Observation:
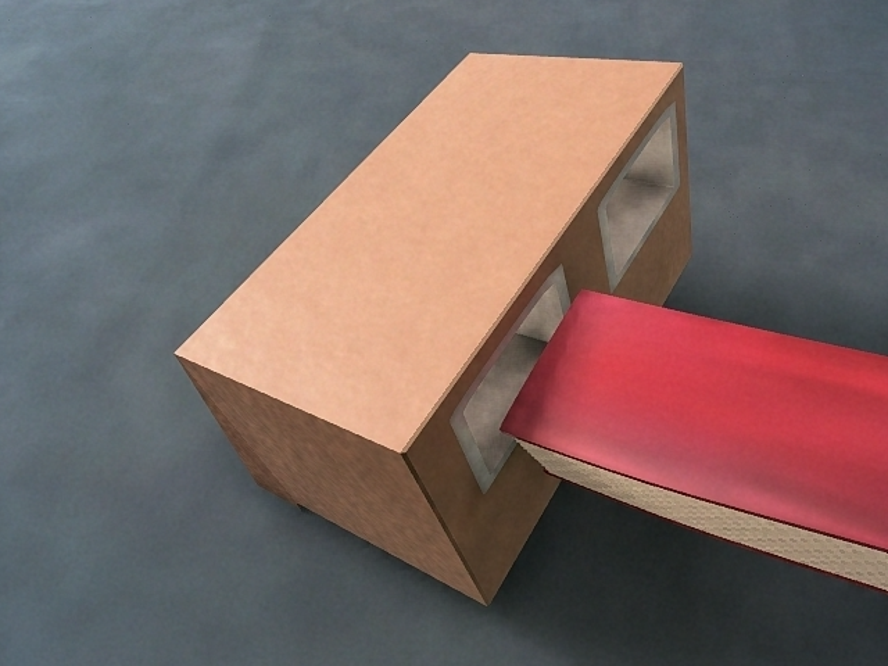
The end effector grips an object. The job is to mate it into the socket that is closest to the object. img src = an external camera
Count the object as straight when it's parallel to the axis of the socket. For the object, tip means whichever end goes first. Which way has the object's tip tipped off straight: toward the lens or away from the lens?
Away from the lens, by 15°.
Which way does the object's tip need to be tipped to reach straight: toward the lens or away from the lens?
Toward the lens, by 15°.
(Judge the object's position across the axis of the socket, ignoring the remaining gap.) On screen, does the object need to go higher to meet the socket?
No
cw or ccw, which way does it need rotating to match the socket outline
cw
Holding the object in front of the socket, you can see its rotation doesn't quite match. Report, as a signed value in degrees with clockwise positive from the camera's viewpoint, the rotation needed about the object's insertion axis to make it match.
+12 degrees
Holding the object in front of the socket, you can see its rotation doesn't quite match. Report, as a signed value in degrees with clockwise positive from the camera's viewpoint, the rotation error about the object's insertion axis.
-12 degrees
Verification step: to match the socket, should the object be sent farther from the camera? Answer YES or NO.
NO
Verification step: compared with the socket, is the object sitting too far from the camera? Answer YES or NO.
YES
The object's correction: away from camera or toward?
Toward the camera.
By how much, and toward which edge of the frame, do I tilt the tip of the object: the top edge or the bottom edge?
2° toward the top edge
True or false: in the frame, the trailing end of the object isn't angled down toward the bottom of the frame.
True
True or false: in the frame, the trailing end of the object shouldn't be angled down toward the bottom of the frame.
False
